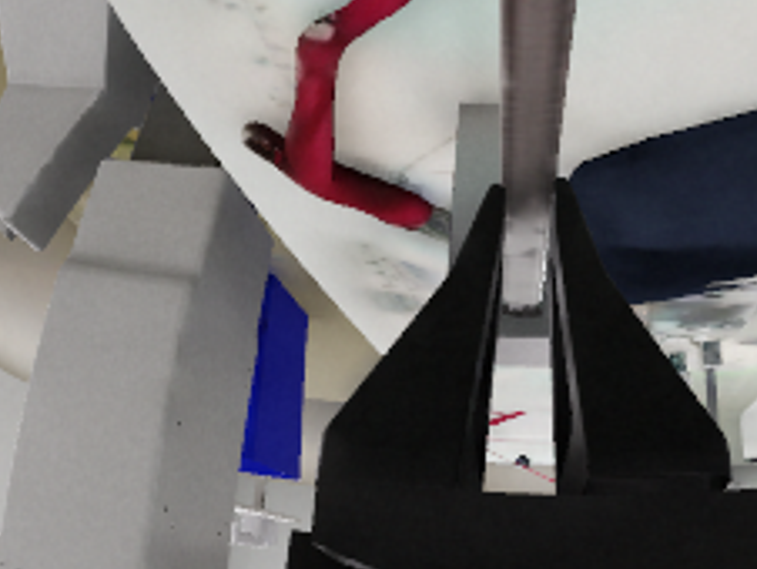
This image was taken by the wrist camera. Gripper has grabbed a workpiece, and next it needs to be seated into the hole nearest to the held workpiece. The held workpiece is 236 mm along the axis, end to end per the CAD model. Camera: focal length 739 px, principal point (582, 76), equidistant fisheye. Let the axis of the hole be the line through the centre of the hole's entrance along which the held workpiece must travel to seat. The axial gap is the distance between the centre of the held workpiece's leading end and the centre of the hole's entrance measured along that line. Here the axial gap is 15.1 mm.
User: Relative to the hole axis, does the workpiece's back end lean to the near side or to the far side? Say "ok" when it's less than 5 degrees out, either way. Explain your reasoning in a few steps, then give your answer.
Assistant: Leading end at (522, 301)
50 mm back along its center line: (525, 234)
If it were straight, that would be at (522, 230)
The difference has a component of 4.1 px to the near side
At about 3.67 px/mm, that's 4.1 / 3.67 = 1.1 mm
Its back end leans asin(1.1 / 50) = 1° that way, so its leading end points to the far side
=> ok
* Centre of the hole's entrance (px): (522, 310)
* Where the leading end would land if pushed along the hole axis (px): (522, 317)
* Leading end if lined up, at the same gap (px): (522, 294)
